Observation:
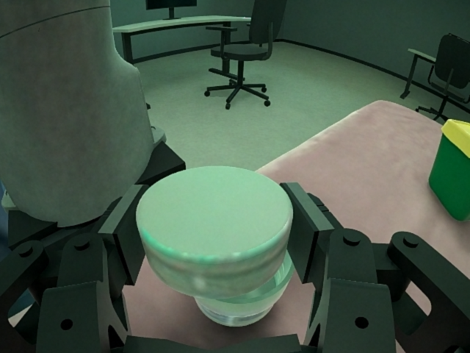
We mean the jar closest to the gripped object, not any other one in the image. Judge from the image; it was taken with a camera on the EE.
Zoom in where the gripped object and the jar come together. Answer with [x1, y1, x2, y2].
[90, 93, 350, 353]
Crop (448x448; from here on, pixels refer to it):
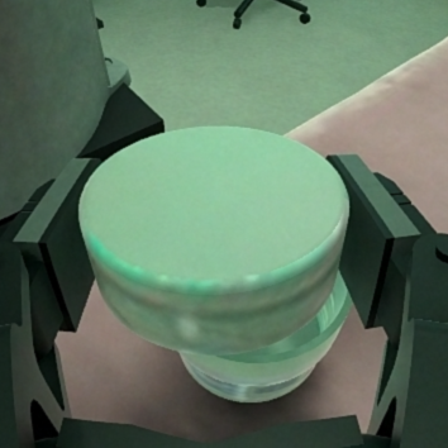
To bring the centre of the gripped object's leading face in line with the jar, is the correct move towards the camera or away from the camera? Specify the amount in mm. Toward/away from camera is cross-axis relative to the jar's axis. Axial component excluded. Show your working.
Lower end at x=215, y=254, jar at x=255, y=266
Gap along the axis ≈ 7.6 mm
Pushed straight on, it lands at x=216, y=272
Its miss has a component of 6.2 px towards the camera
Scale that way ≈ 3.37 px/mm
Offset = 6.2 / 3.37 = 1.8 mm
=> 1.8 mm away
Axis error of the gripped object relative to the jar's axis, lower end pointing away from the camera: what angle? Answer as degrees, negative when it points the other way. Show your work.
If it were straight, the gripped object would be seen about 35° from end-on
It's seen about 46° from end-on
Its back end leans 46 - 35 = 11° away from the camera, so its lower end points towards the camera
=> -11
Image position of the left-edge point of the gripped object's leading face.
x=100, y=250
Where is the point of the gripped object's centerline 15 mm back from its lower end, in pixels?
x=213, y=203
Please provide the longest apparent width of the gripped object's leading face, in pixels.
240
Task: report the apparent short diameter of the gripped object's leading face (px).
168
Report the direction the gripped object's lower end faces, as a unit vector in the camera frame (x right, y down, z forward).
[-0.02, 0.88, 0.48]
